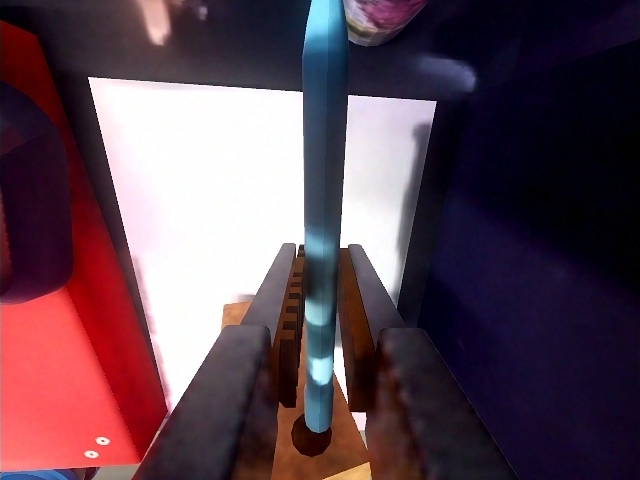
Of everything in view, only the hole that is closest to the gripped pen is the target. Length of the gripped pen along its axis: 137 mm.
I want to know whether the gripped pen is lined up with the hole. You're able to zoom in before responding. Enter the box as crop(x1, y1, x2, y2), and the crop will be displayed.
crop(240, 320, 400, 480)
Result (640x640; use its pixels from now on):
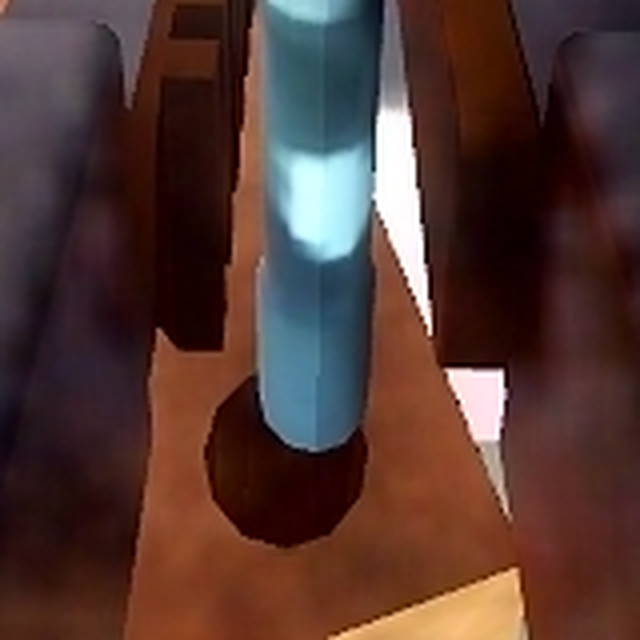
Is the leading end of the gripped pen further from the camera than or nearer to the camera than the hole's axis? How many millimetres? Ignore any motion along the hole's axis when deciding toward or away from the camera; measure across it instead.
Further, 2 mm
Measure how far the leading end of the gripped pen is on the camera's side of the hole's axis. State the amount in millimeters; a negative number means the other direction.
-2
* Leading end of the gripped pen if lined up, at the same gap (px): (287, 421)
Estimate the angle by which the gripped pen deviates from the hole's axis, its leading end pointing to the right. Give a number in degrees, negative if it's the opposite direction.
1
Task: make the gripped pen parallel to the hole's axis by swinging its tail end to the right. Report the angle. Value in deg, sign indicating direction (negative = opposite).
1
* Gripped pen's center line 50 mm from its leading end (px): (322, 14)
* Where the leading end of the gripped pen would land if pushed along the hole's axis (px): (312, 426)
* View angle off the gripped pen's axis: 30°
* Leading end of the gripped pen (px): (314, 398)
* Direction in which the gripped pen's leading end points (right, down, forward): [-0.02, 0.92, 0.40]
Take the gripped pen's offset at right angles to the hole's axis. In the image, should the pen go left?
Yes
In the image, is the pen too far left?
No
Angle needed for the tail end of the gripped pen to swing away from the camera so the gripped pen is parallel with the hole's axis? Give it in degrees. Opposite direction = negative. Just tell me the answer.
3
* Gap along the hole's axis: 4 mm
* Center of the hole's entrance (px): (286, 449)
